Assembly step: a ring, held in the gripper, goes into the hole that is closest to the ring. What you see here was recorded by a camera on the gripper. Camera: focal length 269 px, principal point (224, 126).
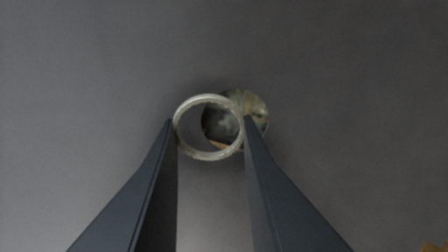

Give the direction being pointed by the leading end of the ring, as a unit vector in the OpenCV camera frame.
[-0.02, -0.50, 0.87]

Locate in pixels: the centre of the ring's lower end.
(209, 127)

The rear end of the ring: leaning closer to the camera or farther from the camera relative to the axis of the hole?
Farther

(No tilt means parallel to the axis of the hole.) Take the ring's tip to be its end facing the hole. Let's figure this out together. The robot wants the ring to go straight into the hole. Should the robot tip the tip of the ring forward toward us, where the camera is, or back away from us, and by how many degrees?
Back away from us, 7 degrees.

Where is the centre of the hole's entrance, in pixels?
(235, 122)

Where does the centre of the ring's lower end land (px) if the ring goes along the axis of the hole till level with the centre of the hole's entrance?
(208, 121)

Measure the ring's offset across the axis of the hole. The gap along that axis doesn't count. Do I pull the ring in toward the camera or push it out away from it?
Push it out away from the camera, 3.2 mm.

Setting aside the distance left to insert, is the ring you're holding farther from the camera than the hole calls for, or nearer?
Nearer

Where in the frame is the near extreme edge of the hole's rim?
(228, 89)
